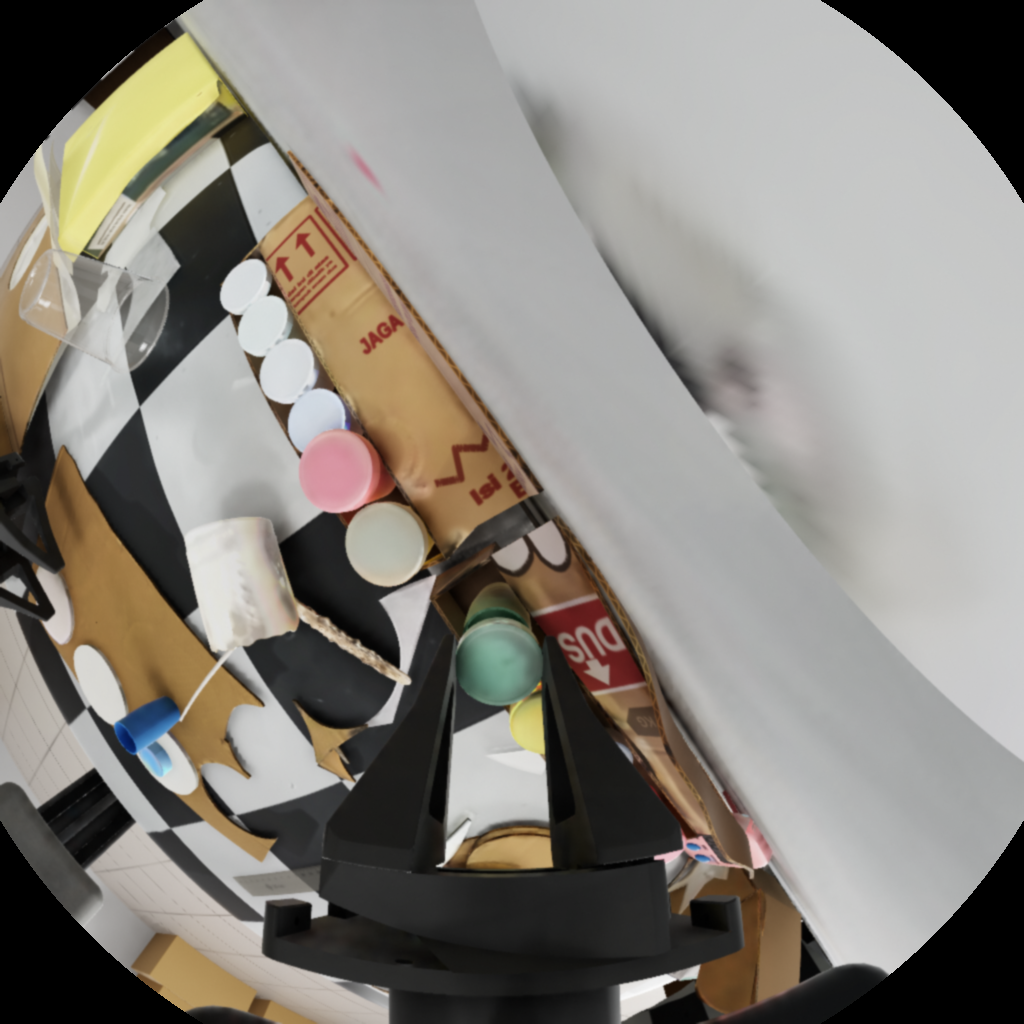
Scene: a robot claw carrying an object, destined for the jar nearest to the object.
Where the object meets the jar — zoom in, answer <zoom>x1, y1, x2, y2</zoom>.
<zoom>430, 590, 570, 730</zoom>
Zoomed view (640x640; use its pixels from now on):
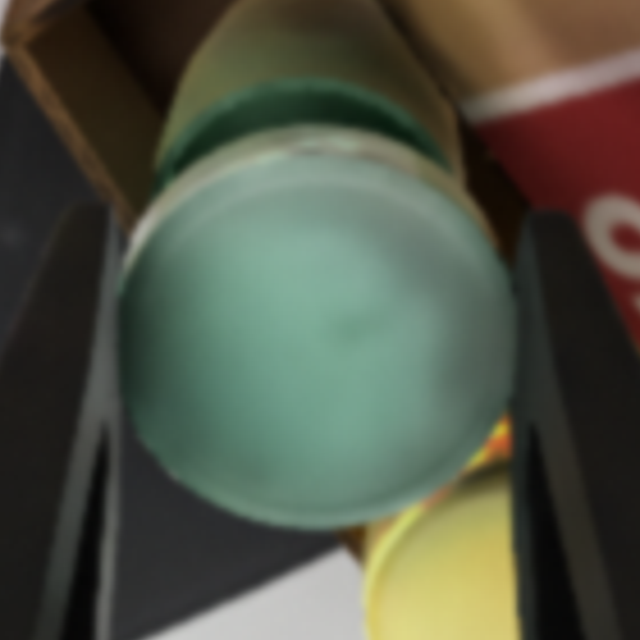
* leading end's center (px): (314, 311)
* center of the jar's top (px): (305, 226)
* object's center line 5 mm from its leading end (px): (315, 332)
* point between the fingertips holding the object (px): (318, 243)
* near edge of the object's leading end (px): (326, 124)
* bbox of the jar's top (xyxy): [148, 77, 463, 367]
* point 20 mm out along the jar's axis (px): (297, 326)
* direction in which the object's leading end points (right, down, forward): [-0.06, 0.02, 1.00]
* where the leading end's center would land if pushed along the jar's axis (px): (315, 288)
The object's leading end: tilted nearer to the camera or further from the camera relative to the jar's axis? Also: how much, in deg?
further, 5°
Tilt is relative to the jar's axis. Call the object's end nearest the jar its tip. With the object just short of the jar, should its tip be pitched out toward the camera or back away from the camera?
Out toward the camera
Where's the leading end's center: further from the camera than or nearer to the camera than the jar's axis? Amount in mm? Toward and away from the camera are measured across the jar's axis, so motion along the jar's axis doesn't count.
further, 5.4 mm
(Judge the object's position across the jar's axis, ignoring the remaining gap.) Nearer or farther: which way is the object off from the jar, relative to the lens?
Farther
